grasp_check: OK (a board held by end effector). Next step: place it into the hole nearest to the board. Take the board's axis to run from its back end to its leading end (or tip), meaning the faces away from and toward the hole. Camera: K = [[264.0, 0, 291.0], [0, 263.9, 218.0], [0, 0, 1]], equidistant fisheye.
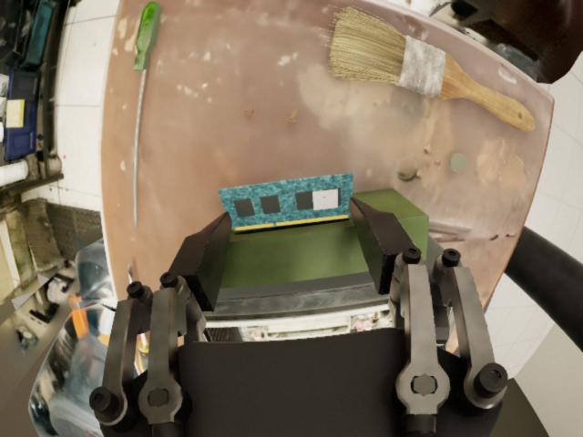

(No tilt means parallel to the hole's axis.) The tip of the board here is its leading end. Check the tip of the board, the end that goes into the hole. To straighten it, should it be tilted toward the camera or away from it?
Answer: Toward the camera
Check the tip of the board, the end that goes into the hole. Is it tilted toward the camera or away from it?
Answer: Away from it
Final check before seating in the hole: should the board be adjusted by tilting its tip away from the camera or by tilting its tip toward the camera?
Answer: It should be adjusted by tilting its tip 23° toward the camera.
